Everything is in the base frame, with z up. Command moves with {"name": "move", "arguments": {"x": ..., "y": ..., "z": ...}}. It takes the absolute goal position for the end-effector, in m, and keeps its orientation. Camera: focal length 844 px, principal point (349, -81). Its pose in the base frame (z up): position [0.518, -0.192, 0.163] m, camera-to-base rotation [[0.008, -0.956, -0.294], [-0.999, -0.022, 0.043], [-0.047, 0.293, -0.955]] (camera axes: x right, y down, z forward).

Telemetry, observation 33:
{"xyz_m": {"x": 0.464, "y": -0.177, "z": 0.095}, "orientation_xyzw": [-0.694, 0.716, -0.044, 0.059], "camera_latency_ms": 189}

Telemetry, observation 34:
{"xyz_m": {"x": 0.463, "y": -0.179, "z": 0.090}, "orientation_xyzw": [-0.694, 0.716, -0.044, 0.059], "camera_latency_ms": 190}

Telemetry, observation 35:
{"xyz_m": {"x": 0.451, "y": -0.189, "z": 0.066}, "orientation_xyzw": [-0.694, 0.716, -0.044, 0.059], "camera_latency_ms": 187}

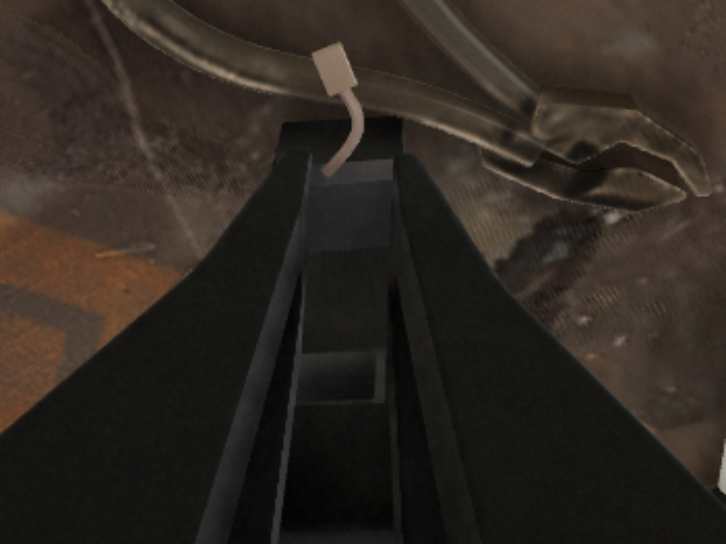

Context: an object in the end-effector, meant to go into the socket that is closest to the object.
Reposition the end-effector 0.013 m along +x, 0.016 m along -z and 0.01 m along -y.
{"name": "move", "arguments": {"x": 0.464, "y": -0.199, "z": 0.050}}

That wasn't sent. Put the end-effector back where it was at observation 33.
{"name": "move", "arguments": {"x": 0.464, "y": -0.177, "z": 0.095}}
